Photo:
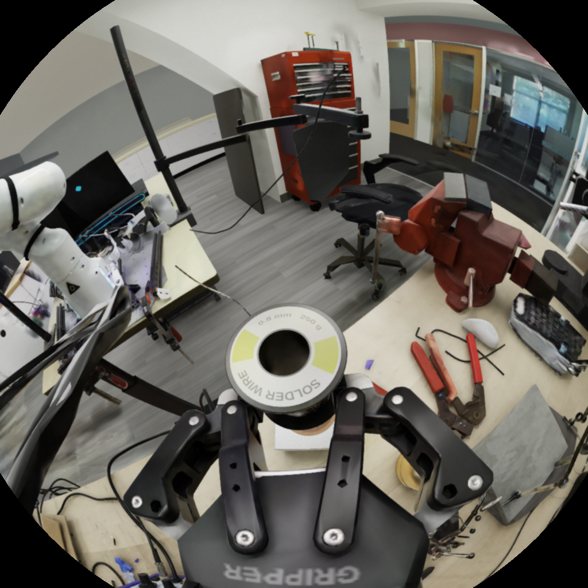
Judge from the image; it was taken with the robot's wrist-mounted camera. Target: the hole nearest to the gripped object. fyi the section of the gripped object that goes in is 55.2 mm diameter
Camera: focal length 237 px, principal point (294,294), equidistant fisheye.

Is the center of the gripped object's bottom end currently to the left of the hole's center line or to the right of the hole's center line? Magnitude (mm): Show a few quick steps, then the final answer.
Bottom at (300,388), hole at (308,408)
Gap along the axis ≈ 132.2 mm
Pushed straight in, it lands at (314,418)
Its miss has a component of 5.2 px to the right
Scale that way ≈ 0.87 px/mm
Offset = 5.2 / 0.87 = 6.0 mm
Answer: right, 6.0 mm
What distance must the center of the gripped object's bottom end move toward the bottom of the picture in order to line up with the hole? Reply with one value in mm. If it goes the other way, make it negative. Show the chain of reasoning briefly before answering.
Bottom at (300,388), hole at (308,408)
Gap along the axis ≈ 132.2 mm
Pushed straight in, it lands at (314,418)
Its miss has a component of 10.1 px toward the bottom of the picture
Scale that way ≈ 0.82 px/mm
Offset = 10.1 / 0.82 = 12.3 mm
Answer: -12.3
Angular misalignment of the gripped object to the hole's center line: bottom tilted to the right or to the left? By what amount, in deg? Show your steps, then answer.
Bottom at (300,388)
50 mm back along its center line: (287,356)
If it were straight, that would be at (286,359)
The difference has a component of 0.9 px to the right
At about 2.18 px/mm, that's 0.9 / 2.18 = 0.4 mm
Its back end leans asin(0.4 / 50) = 0° that way
Answer: 0 degrees
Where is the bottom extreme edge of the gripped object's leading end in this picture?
(300,430)
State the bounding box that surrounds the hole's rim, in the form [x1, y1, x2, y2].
[284, 385, 334, 432]
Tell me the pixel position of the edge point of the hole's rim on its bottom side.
(309,432)
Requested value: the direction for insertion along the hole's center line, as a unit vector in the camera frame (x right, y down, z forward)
[0.15, 0.62, 0.77]
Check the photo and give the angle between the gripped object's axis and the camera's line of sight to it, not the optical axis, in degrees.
18 degrees
